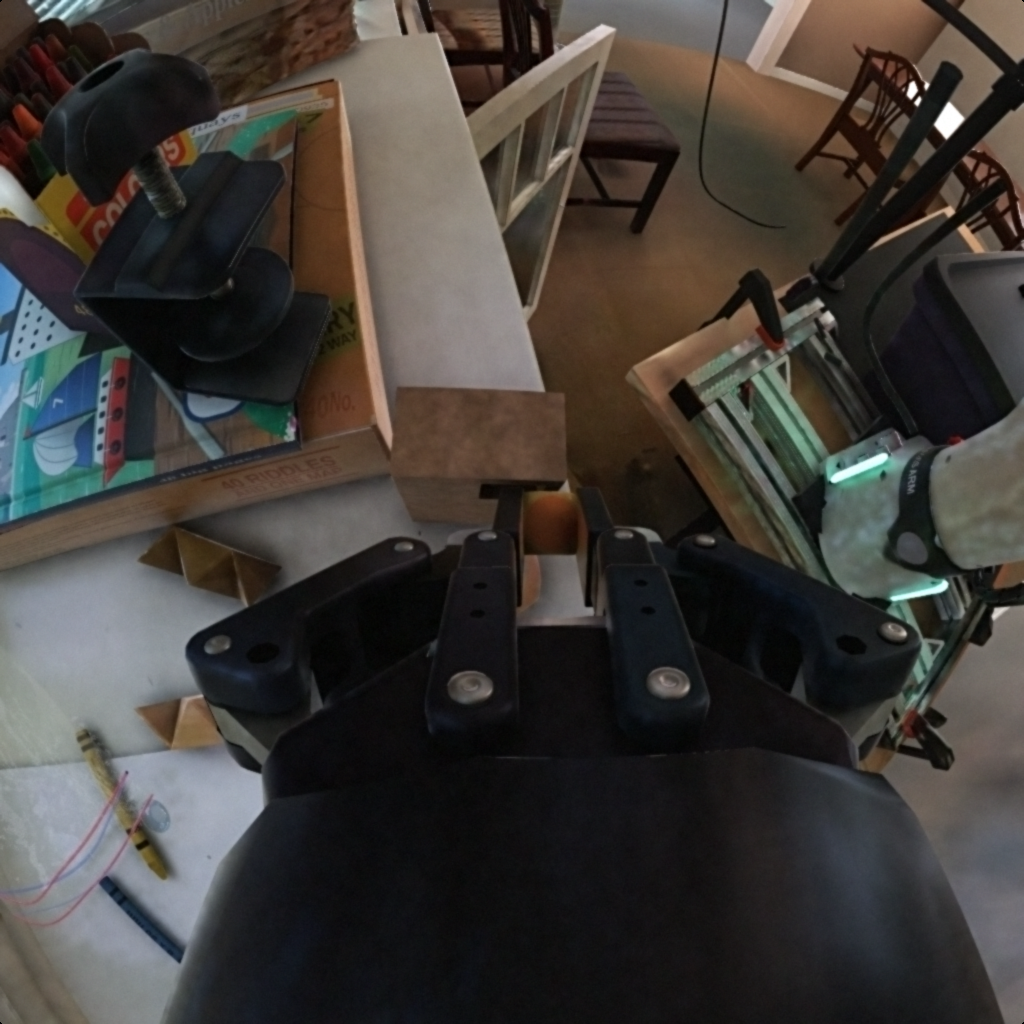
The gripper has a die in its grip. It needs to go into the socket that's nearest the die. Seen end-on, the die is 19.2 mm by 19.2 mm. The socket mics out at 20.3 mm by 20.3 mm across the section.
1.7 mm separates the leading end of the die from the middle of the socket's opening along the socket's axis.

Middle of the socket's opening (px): (510, 492)
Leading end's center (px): (546, 494)
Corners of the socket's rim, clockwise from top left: (481, 483), (546, 485), (536, 500), (478, 498)
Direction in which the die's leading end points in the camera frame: [0.01, -1.00, 0.08]
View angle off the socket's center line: 76°
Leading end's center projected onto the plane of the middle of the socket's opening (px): (546, 489)
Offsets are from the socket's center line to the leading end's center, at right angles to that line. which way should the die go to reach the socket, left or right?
left
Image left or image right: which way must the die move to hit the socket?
Image left
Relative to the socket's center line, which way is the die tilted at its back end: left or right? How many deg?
Left, 1°
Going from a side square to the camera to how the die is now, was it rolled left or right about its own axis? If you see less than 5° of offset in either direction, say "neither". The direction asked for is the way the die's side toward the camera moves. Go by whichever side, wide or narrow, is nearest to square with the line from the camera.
Right
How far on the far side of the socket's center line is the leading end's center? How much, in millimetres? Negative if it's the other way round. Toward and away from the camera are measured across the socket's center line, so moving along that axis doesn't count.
-4.3
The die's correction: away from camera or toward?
Away from the camera.
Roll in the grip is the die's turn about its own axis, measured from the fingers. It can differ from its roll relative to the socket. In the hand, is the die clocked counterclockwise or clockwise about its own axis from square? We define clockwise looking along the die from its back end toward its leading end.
Clockwise
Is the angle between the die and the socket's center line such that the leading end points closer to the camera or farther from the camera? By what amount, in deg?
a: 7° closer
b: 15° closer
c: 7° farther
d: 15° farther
a
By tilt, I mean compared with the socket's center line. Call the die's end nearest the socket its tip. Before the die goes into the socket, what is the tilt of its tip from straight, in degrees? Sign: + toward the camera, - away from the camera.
+7°
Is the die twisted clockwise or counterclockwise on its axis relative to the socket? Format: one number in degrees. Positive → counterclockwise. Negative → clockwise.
-1
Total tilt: 7°
